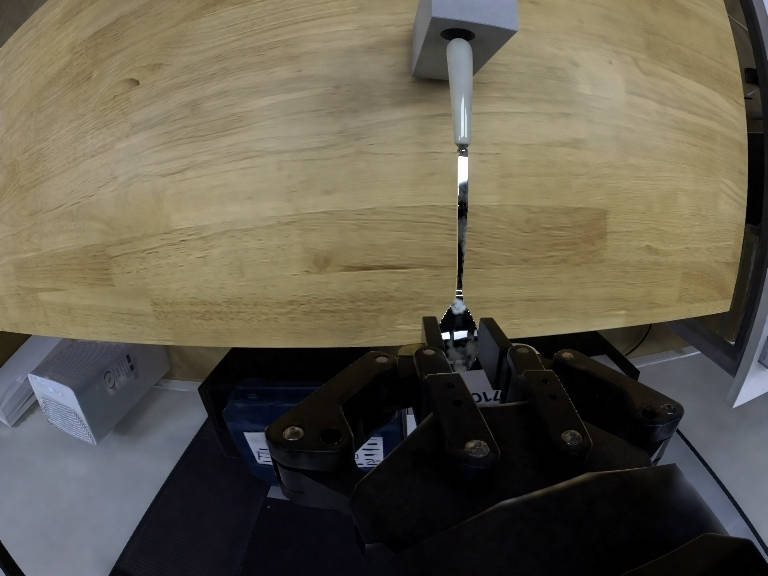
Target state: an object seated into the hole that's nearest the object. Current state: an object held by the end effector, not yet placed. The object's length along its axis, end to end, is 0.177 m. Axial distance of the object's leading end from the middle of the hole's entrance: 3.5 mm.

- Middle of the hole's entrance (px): (457, 35)
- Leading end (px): (458, 39)
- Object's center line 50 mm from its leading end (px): (462, 123)
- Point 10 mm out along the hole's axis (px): (457, 50)
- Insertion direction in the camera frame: [0.04, -0.95, -0.32]
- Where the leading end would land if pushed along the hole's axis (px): (458, 33)
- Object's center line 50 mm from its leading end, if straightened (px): (457, 125)
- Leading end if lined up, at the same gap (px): (457, 40)
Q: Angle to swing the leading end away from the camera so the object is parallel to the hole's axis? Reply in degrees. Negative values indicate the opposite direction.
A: -6
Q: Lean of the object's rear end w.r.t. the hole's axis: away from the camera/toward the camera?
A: Toward
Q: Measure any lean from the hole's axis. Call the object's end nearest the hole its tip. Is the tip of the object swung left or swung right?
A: It's swung left.
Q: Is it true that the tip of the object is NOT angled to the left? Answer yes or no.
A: no
